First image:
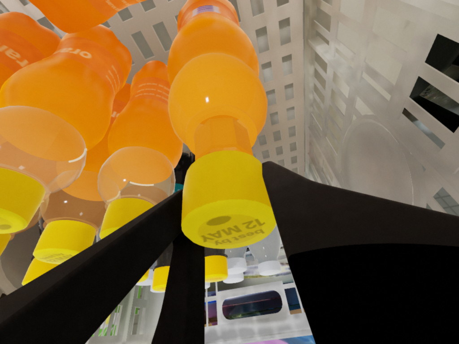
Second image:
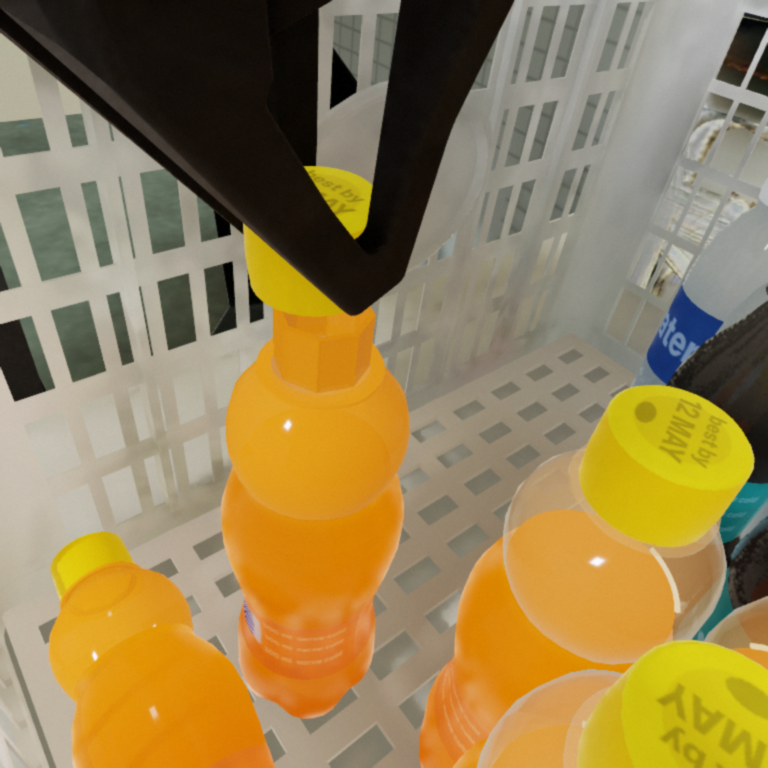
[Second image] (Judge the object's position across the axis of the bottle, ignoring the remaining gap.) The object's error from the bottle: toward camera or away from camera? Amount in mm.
Toward camera, 1.0 mm.
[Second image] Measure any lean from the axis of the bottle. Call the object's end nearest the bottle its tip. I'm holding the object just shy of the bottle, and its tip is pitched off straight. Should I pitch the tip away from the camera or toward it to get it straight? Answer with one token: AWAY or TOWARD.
TOWARD
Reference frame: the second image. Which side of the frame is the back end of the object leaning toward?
Left
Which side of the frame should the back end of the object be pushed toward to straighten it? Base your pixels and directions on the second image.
Right
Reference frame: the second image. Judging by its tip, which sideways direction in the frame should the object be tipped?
Left
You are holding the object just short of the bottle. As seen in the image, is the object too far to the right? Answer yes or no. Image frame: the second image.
No
